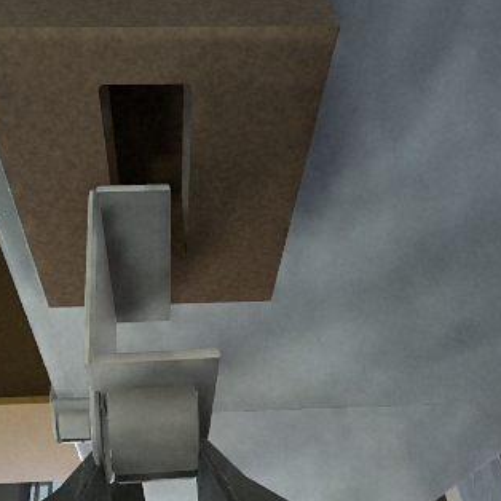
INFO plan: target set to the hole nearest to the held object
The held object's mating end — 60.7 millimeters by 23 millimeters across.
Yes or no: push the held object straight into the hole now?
No. Shift the held object 5 mm right and 20 mm towards the camera. Then slide it straight in.

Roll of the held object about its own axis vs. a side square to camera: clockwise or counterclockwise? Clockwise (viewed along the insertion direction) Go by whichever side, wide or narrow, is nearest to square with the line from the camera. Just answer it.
counterclockwise

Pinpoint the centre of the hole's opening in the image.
(149, 184)

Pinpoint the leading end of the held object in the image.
(135, 260)

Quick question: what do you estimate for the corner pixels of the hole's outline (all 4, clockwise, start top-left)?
(97, 84), (191, 83), (186, 254), (119, 256)

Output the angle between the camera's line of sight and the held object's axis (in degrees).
46°

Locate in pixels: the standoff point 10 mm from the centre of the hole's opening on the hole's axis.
(150, 205)

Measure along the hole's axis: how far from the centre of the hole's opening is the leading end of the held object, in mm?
13 mm

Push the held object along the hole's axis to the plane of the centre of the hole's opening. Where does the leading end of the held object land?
(135, 233)

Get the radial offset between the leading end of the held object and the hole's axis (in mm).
21 mm
